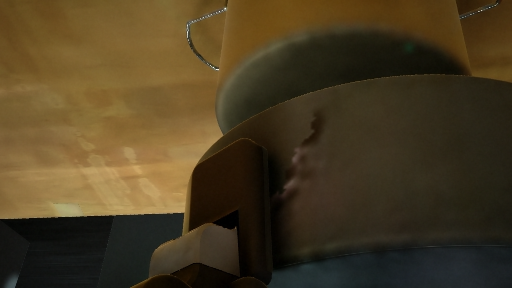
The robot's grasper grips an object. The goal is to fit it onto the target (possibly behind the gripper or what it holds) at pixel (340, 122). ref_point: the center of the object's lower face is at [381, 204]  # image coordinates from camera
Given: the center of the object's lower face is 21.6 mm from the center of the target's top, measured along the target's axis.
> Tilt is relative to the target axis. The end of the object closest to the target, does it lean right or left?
It leans left.
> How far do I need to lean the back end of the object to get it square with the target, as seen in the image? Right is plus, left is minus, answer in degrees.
-3°
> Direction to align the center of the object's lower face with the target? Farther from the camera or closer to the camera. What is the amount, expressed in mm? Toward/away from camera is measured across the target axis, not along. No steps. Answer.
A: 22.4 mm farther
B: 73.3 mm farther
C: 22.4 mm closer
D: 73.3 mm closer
C
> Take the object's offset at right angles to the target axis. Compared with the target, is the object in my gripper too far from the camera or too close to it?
It's too far from the camera.
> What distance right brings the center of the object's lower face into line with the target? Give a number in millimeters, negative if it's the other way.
-12.3
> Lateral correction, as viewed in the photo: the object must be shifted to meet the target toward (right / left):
Left
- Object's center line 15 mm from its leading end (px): [387, 243]
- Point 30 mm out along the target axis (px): [344, 196]
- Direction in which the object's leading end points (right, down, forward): [0.01, -0.82, 0.57]
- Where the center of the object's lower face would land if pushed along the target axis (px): [377, 155]
